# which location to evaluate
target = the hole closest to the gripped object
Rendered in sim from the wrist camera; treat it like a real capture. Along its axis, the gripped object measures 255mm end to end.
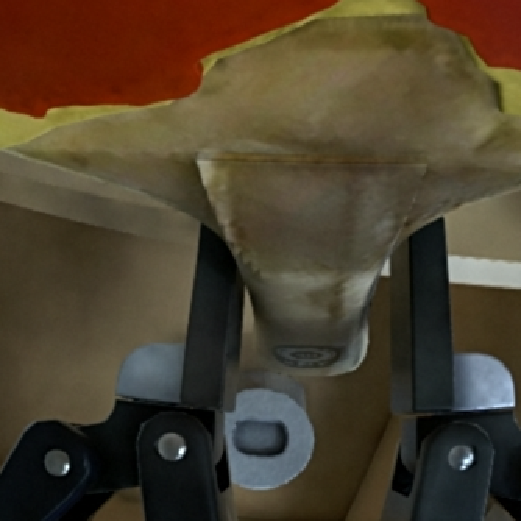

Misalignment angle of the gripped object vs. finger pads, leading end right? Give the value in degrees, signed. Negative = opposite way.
0
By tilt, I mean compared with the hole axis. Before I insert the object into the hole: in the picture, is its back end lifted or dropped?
Dropped
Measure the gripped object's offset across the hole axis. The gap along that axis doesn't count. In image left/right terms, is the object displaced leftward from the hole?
No
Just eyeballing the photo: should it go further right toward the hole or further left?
It should go further left.
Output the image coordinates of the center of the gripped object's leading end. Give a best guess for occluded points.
(310, 336)
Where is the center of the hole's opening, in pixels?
(260, 437)
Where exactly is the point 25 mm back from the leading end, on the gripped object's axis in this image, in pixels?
(312, 313)
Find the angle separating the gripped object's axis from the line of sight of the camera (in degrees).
14
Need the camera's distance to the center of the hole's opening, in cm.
35.1 cm
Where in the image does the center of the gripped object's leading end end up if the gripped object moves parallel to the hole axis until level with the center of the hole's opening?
(266, 433)
